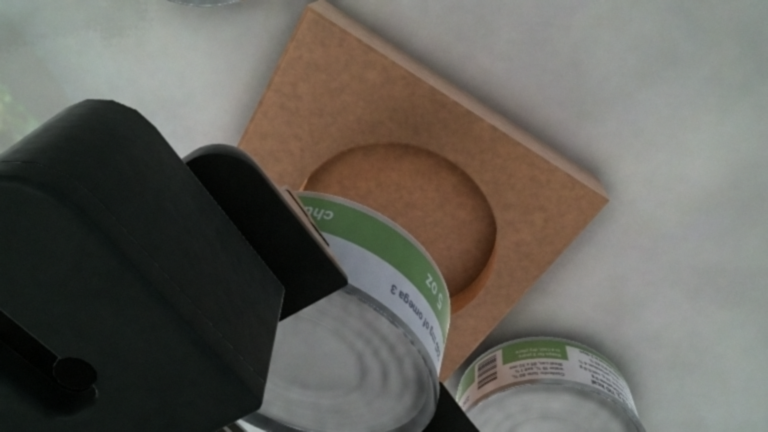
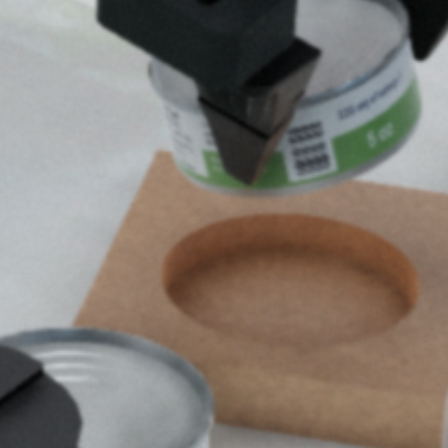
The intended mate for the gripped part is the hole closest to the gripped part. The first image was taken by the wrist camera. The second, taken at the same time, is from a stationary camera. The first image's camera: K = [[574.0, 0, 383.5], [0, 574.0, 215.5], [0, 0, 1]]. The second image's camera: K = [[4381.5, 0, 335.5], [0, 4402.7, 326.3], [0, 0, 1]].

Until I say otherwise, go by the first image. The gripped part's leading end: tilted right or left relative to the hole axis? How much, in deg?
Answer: Right, 1°

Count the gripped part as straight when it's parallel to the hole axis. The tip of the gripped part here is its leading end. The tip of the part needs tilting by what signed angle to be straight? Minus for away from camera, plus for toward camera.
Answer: -15°

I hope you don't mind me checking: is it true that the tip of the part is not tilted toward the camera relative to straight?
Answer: No

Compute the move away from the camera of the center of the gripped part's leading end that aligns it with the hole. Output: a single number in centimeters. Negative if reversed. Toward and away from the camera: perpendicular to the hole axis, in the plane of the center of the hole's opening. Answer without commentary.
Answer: +0.10
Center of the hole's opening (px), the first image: [391, 241]
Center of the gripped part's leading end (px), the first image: [329, 284]
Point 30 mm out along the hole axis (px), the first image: [380, 281]
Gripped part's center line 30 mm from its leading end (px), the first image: [298, 356]
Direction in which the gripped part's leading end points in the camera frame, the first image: [0.24, -0.62, 0.74]
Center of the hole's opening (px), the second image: [290, 278]
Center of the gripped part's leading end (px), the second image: [299, 137]
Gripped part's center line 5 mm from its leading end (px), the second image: [296, 124]
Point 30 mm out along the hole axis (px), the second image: [295, 199]
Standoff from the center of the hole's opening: 4.39 cm
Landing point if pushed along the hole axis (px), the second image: [292, 254]
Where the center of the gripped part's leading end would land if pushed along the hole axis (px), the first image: [355, 226]

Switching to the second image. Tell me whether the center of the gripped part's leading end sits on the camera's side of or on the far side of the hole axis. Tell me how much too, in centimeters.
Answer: Far side, 1.60 cm
